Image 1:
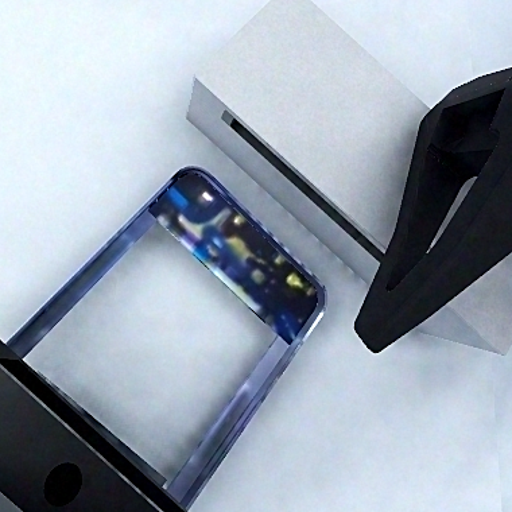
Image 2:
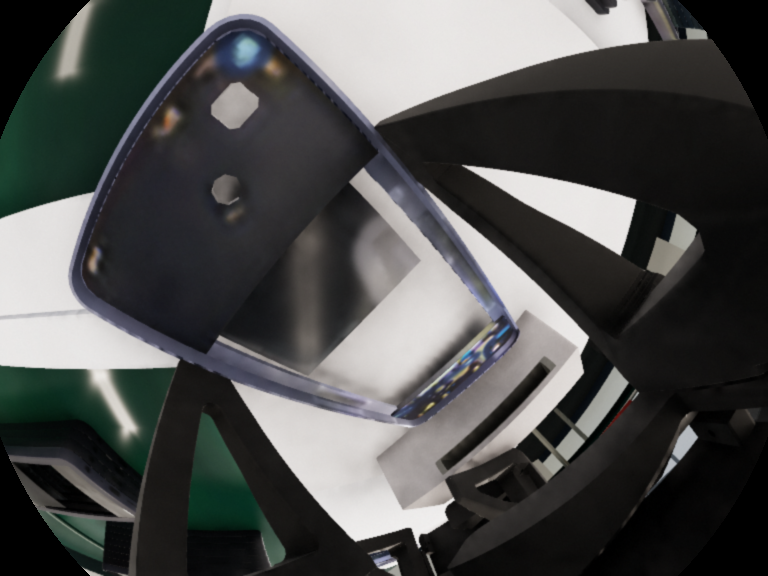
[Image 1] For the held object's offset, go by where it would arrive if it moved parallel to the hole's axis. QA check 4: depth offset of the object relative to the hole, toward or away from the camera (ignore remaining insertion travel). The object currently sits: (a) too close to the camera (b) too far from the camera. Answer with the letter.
b
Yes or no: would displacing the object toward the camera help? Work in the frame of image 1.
Yes
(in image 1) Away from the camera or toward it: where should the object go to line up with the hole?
Toward it
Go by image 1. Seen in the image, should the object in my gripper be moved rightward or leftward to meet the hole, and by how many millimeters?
Rightward, 8 mm
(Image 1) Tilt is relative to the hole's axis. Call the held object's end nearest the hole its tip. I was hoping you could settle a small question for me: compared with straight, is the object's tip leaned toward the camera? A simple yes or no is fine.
No
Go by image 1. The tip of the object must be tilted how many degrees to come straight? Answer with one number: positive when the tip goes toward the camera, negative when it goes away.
+5°
